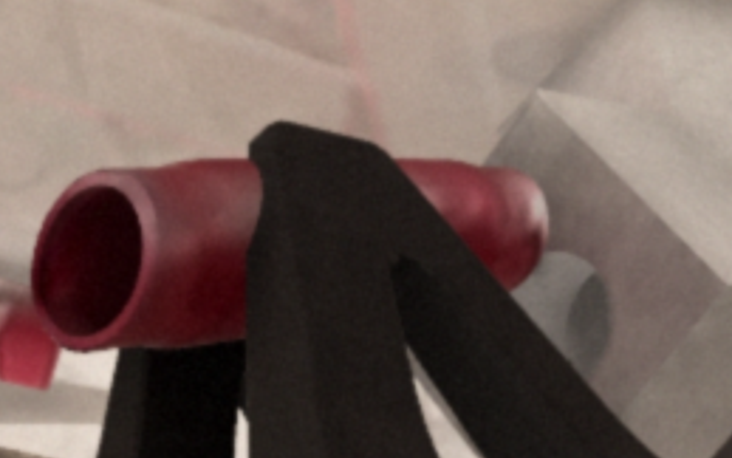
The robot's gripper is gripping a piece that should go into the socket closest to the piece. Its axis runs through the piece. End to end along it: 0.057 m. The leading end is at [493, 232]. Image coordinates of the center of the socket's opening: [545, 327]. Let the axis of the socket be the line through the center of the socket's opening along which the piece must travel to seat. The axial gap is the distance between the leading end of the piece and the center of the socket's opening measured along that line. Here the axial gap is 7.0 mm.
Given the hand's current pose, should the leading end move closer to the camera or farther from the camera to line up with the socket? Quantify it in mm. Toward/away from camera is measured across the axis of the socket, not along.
closer, 2.0 mm
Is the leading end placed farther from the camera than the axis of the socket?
yes
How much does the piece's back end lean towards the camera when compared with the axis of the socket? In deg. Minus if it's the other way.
+1.0
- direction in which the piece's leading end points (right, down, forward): [0.61, 0.12, 0.78]
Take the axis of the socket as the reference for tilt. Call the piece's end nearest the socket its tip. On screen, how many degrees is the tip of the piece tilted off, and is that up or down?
4.0°, up
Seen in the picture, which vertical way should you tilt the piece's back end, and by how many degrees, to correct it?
Up, 4.0°
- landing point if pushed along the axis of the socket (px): [529, 234]
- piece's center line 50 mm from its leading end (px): [156, 256]
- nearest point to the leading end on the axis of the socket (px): [510, 328]
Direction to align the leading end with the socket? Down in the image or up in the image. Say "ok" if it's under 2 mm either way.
down
